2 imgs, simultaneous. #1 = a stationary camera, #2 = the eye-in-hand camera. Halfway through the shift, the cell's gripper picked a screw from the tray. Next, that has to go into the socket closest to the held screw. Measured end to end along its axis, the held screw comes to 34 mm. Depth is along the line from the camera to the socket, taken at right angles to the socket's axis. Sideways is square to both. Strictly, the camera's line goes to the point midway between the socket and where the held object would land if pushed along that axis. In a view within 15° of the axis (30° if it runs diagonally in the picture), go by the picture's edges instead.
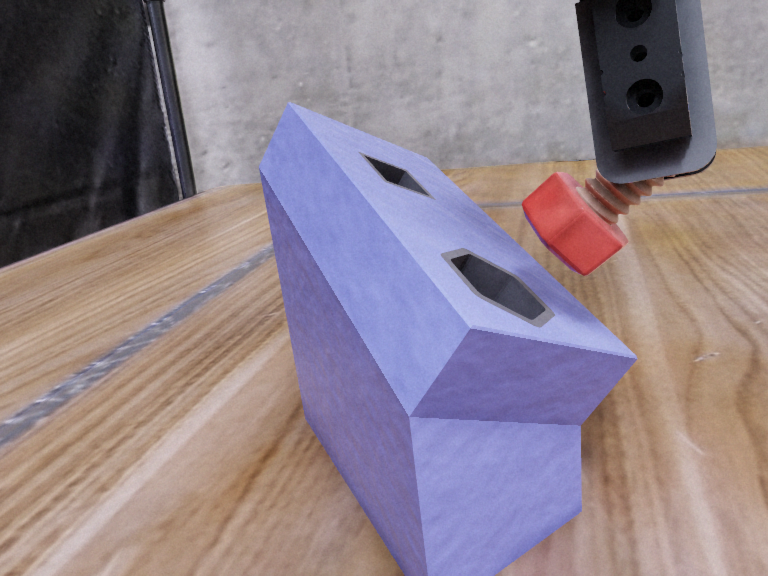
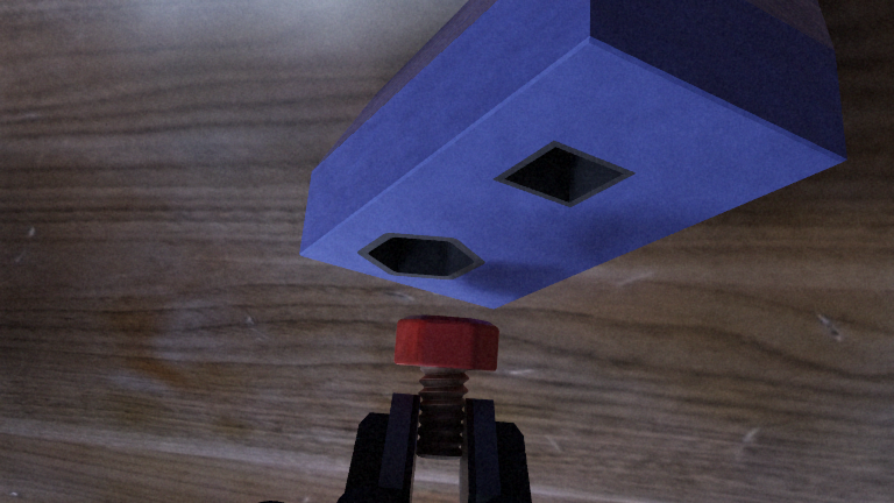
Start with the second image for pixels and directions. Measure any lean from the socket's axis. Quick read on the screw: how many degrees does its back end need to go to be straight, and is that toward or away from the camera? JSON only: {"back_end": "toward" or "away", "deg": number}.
{"back_end": "toward", "deg": 14}

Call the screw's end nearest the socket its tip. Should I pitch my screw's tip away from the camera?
Yes.

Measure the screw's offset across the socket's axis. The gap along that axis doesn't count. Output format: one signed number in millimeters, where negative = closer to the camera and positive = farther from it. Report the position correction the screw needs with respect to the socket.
-3

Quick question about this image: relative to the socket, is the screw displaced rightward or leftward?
It's displaced rightward.

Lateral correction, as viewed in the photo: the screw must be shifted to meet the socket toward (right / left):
Left
